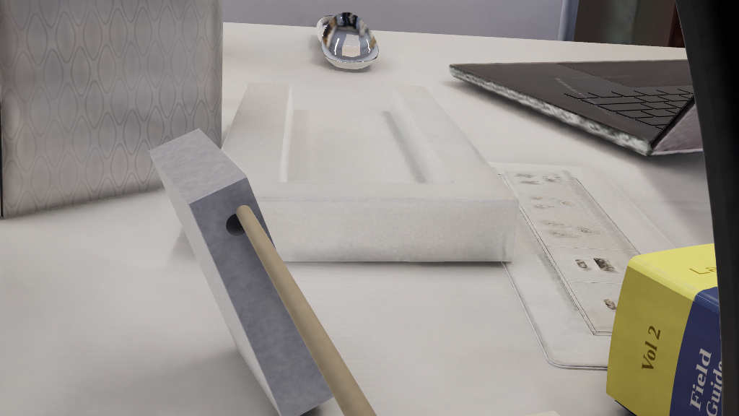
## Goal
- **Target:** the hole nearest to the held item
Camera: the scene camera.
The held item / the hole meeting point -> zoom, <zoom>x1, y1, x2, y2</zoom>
<zoom>190, 150, 310, 270</zoom>
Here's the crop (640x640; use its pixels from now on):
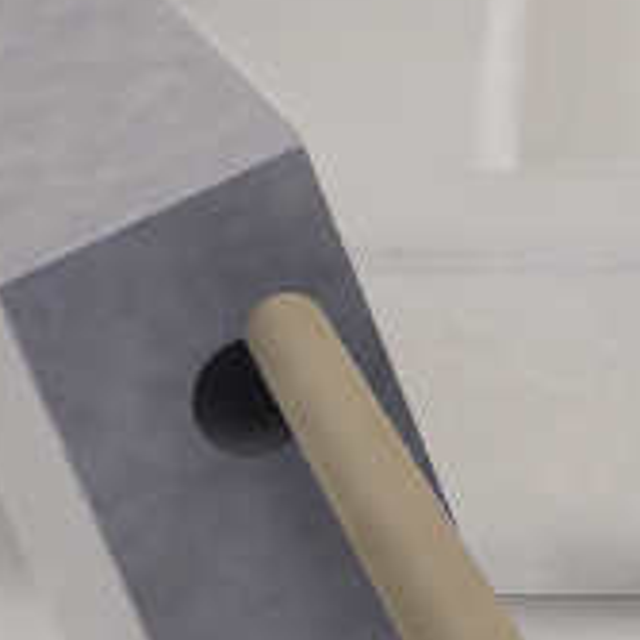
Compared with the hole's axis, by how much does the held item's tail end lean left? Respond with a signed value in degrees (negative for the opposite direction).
1
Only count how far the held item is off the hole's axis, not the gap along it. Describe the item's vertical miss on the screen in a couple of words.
Too far up
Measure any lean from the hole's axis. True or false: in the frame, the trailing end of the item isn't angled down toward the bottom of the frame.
False
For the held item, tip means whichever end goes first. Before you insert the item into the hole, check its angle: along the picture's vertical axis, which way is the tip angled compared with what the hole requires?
Up
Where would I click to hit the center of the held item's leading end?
(283, 326)
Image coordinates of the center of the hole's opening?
(255, 396)
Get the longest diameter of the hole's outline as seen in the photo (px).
130 px
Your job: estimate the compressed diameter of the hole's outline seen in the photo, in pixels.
116 px
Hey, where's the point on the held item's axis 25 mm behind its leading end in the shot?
(449, 616)
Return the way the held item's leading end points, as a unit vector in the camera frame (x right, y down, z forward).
[-0.38, -0.48, 0.79]
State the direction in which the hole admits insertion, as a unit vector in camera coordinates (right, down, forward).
[-0.41, -0.32, 0.85]
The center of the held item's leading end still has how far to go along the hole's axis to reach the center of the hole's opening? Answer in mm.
3.0 mm
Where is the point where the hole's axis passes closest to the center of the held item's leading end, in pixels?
(273, 418)
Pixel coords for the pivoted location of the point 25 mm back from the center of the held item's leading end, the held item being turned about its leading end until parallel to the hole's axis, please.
(460, 525)
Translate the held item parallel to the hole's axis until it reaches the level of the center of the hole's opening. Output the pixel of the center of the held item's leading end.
(264, 305)
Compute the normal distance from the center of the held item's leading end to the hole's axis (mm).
4.5 mm
